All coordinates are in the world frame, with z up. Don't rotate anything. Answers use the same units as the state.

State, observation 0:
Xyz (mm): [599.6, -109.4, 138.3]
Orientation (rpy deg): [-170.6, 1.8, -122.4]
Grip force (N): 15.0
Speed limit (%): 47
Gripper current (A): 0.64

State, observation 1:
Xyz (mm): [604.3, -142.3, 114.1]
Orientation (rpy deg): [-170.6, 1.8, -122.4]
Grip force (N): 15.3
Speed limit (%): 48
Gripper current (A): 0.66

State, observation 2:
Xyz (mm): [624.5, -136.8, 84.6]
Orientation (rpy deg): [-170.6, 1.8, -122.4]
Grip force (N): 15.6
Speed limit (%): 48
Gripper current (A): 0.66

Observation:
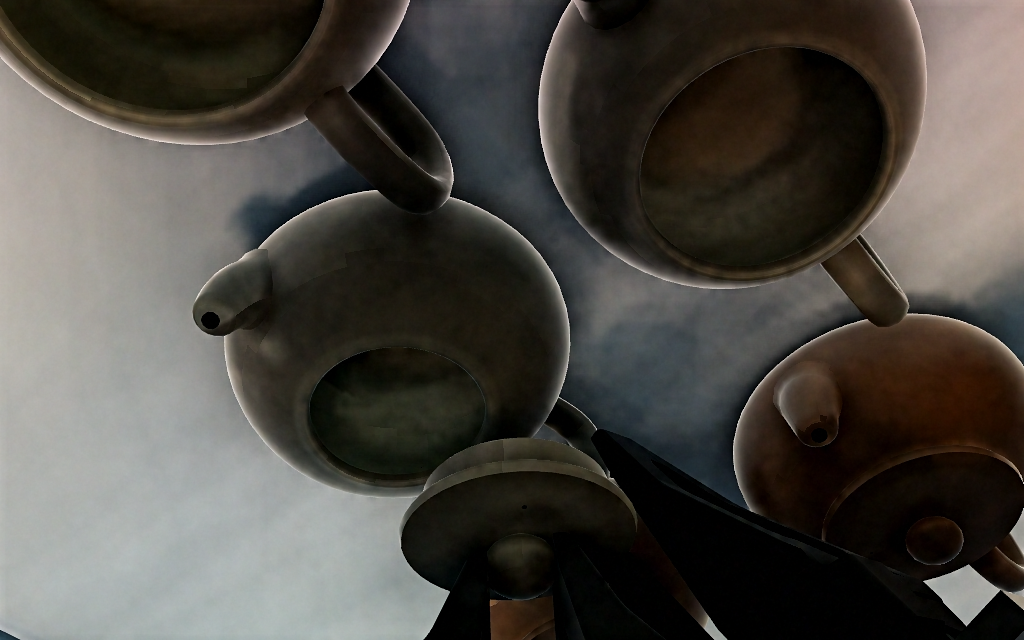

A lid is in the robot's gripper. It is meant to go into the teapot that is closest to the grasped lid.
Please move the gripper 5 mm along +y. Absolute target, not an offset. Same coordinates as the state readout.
[624.5, -131.8, 84.6]
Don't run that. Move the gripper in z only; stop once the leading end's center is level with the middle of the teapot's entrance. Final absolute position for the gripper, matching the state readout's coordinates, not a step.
[624.5, -136.8, 55.8]
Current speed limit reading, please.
48%
